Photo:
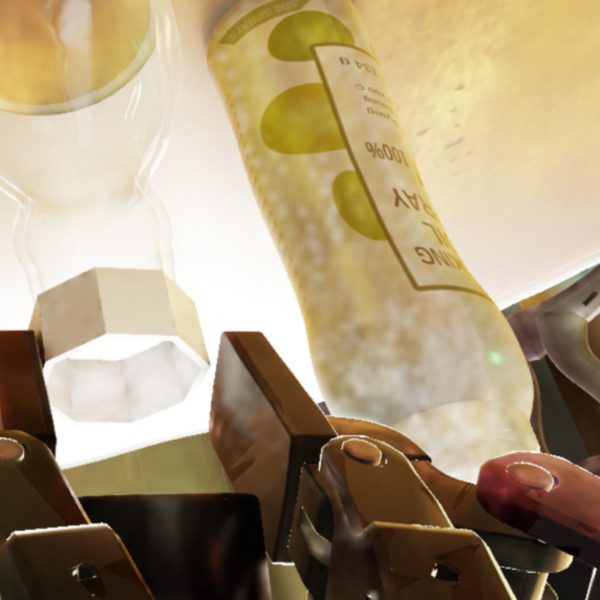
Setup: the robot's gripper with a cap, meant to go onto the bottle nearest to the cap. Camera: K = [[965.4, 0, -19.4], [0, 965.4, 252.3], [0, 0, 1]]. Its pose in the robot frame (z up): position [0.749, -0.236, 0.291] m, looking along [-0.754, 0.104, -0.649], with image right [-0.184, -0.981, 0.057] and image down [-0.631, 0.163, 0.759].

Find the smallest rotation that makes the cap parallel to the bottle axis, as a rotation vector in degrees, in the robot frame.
[6, 24, 0]

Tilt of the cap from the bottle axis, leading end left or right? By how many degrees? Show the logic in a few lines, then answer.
Leading end at [142, 496]
10 mm back along its center line: [147, 564]
If it were straight, that would be at [153, 558]
The difference has a component of 7.5 px left
At about 6.7 px/mm, that's 7.5 / 6.7 = 1.1 mm
Its back end leans asin(1.1 / 10) = 6° that way, so its leading end points right
So: 6° right

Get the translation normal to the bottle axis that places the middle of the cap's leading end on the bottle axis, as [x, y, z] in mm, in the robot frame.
[0.0, 0.2, 0.0]

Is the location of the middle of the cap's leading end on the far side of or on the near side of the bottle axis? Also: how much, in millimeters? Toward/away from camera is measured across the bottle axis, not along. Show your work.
Leading end at [142, 496], bottle at [121, 383]
Gap along the axis ≈ 20.8 mm
Pushed straight on, it lands at [122, 383]
Its miss has a component of 0.0 px to the near side
Scale that way ≈ 3.16 px/mm
Offset = 0.0 / 3.16 = 0.0 mm
So: 0.0 mm

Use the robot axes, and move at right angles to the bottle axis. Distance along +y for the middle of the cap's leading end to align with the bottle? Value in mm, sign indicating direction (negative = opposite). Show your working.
Move right ≈ -0.2 mm, along [0.02, -1.00, 0.00]
Move to the far side ≈ 0.0 mm, along [-1.00, -0.02, 0.00]
y: -0.2 × -1.0 + 0.0 × -0.02 = 0.2 mm
So: 0.2

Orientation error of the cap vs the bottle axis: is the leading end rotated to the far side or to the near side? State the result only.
Near side

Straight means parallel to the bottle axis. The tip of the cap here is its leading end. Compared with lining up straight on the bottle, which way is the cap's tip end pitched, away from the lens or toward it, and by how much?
Toward the lens, 24°
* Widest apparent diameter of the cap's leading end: 229 px
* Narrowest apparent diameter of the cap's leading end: 8 px
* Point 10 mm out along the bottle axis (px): [130, 435]
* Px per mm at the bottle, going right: 5.9
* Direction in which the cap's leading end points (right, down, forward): [-0.02, -0.96, 0.28]
